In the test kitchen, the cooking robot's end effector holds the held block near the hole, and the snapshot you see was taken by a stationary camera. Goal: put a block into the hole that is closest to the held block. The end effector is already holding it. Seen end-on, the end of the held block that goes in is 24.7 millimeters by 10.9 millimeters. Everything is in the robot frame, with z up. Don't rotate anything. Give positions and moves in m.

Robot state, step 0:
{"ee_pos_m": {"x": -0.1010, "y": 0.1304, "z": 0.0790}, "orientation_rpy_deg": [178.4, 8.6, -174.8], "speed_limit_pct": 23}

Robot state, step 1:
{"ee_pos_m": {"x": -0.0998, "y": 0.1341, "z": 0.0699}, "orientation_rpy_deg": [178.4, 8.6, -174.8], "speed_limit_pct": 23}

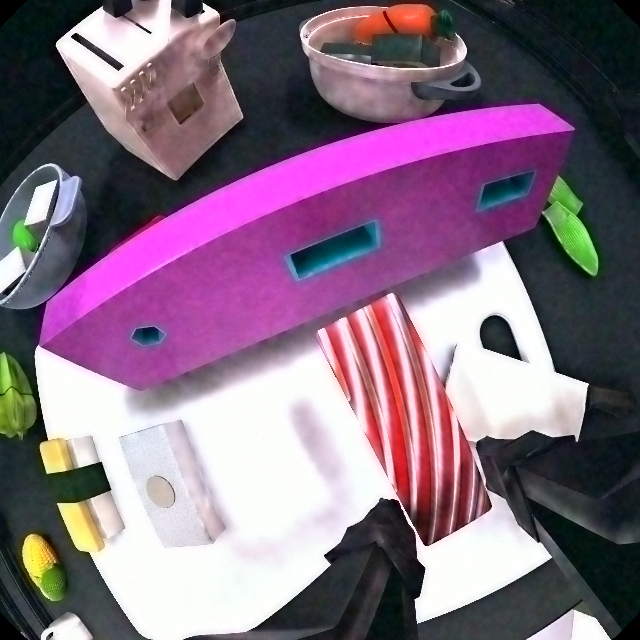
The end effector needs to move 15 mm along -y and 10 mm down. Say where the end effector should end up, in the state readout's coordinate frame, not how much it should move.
{"x": -0.0998, "y": 0.1191, "z": 0.0599}
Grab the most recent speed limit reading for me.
23%
